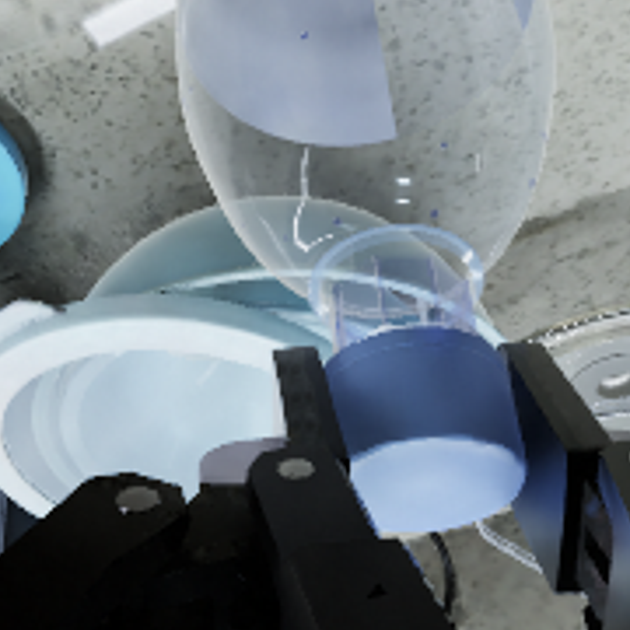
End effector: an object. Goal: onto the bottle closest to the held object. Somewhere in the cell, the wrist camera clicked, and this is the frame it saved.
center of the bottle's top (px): (407, 367)
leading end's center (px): (409, 383)
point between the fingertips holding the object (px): (403, 401)
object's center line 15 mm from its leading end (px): (422, 467)
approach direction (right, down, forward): [-0.01, -0.76, 0.65]
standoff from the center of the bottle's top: 0.72 cm
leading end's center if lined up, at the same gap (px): (412, 403)
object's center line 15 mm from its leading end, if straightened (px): (422, 466)
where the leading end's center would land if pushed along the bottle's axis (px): (404, 347)
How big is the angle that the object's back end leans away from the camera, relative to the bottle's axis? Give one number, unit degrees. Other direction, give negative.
1.0
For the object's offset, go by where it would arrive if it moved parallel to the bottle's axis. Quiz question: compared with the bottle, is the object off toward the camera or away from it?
Toward it
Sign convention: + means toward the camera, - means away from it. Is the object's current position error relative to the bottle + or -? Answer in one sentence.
The error is +.
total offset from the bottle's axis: 0.56 cm
